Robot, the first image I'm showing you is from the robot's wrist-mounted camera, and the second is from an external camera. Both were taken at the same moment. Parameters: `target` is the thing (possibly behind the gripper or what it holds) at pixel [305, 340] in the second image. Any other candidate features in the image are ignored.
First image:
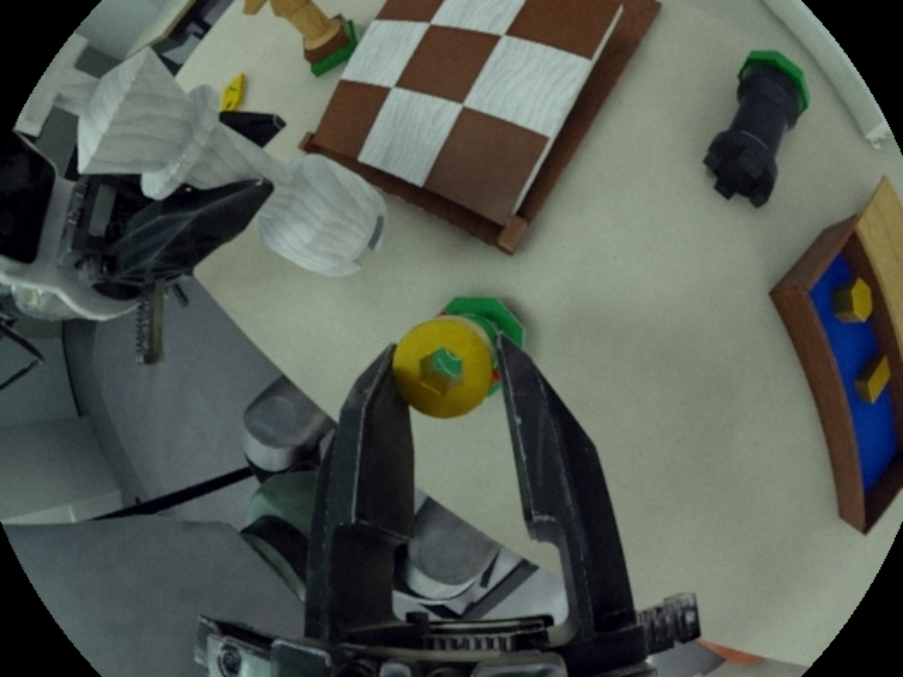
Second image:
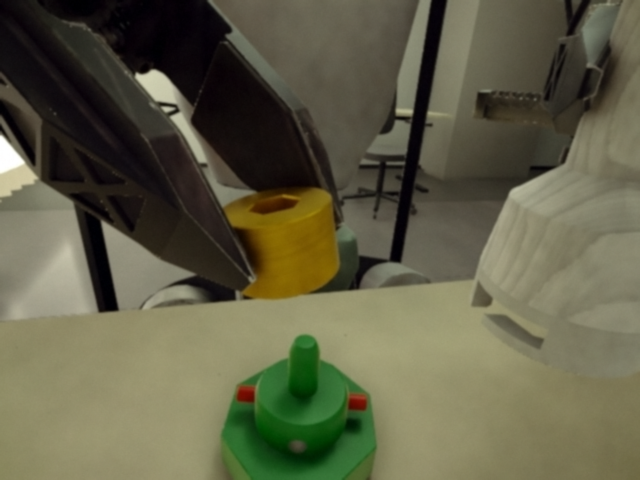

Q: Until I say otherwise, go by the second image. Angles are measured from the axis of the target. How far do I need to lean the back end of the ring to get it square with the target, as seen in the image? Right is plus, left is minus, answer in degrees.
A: 11°
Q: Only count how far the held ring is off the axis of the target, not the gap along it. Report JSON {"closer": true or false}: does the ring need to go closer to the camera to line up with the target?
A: {"closer": false}
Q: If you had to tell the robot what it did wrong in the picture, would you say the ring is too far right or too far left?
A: I'd say it's too far left.
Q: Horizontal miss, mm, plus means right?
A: -6 mm
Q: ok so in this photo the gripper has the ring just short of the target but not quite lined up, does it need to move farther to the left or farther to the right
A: farther to the right
